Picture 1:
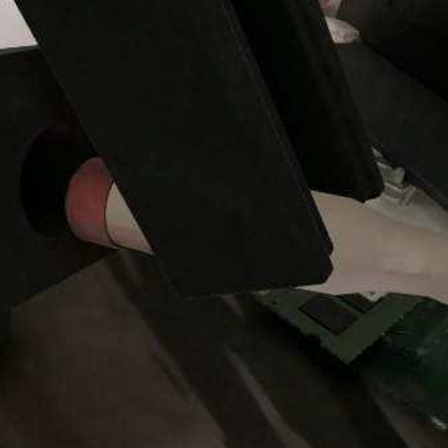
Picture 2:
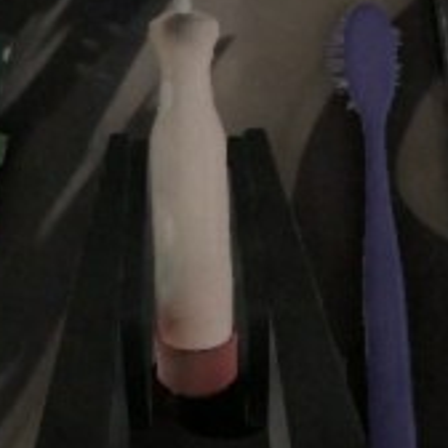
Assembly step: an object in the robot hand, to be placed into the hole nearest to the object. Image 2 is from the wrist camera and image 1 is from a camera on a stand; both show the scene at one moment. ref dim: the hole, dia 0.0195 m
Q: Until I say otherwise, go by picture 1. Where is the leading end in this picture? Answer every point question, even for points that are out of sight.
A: (85, 197)

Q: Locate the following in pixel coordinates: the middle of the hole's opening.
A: (60, 183)

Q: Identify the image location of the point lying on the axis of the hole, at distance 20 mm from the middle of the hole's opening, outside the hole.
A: (157, 189)

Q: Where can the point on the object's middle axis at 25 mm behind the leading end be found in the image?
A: (213, 221)

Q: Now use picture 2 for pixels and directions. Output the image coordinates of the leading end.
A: (197, 378)

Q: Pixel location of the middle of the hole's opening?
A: (222, 400)

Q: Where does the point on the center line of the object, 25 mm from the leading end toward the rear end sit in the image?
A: (192, 247)

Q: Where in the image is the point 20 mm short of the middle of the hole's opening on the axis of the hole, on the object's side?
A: (221, 297)

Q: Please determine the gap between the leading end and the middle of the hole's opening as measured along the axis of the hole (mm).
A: 0.7

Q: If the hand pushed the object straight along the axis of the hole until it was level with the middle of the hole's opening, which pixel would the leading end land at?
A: (197, 382)

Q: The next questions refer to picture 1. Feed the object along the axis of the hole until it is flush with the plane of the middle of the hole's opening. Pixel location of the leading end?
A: (82, 197)

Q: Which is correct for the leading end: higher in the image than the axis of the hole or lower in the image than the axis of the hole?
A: lower

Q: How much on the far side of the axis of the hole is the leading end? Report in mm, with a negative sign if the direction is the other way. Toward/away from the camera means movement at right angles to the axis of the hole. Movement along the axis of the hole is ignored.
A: 6.3

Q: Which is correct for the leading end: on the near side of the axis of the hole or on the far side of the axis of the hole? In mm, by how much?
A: 6.3 mm to the far side

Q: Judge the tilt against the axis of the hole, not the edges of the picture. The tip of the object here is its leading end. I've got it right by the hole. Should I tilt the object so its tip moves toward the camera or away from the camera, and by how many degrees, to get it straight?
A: Tip away from the camera, 4°

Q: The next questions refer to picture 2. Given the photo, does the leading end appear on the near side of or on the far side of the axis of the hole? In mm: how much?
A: 4.8 mm to the far side

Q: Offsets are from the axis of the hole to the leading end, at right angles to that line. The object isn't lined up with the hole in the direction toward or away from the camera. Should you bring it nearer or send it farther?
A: Nearer
